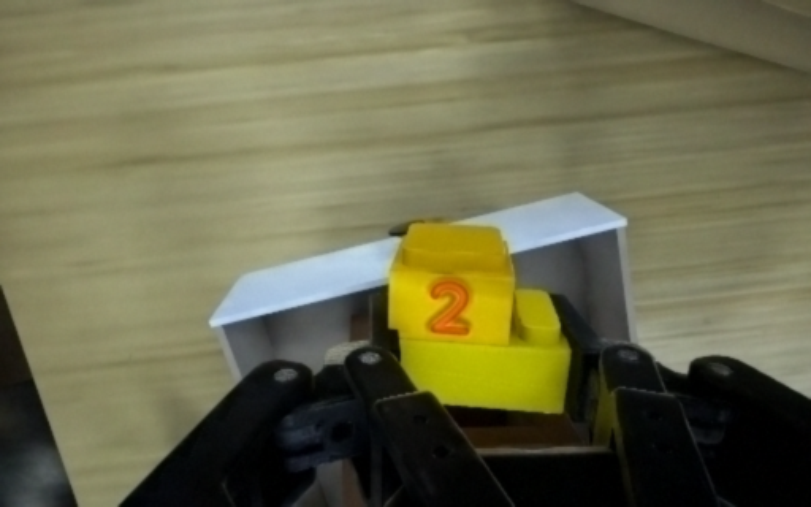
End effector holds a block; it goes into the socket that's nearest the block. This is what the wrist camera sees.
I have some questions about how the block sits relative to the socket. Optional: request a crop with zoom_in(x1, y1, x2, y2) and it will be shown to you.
zoom_in(210, 47, 670, 507)
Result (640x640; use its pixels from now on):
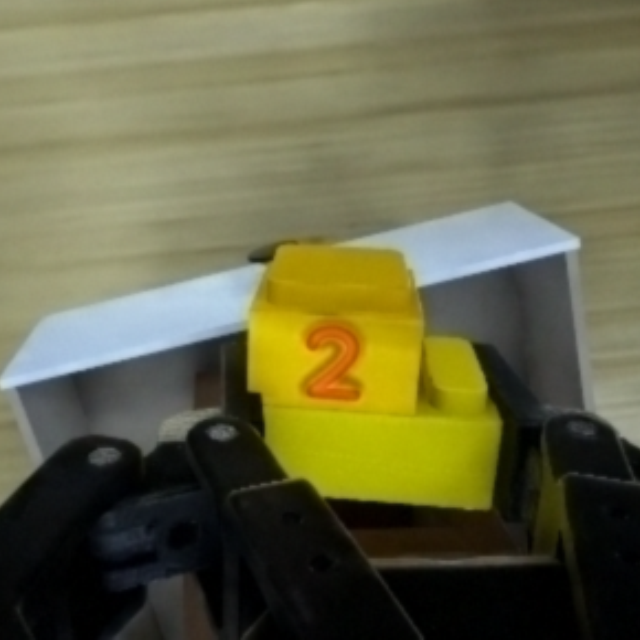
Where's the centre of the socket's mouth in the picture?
(336, 487)
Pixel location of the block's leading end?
(365, 458)
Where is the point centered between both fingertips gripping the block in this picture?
(356, 378)
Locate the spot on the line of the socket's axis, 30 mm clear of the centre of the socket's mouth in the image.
(342, 375)
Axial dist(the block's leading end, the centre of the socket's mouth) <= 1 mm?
No
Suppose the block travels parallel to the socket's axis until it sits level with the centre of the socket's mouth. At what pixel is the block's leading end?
(359, 535)
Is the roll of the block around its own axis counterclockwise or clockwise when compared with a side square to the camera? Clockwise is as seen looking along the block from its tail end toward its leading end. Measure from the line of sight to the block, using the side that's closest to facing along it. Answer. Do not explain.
Counterclockwise
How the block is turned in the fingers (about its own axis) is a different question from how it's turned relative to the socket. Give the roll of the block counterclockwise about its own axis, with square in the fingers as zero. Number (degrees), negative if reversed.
-9
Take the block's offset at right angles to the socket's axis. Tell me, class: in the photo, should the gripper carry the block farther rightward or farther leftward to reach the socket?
It should carry it farther leftward.
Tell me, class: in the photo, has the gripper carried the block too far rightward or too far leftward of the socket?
It has carried it too far rightward.
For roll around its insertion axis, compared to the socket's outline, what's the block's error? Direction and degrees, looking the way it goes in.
Clockwise 10°
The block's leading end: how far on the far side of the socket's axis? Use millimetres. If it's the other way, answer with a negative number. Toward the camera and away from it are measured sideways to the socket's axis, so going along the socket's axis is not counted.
-19
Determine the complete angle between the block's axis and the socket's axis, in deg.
1°
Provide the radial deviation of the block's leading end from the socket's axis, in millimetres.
20 mm
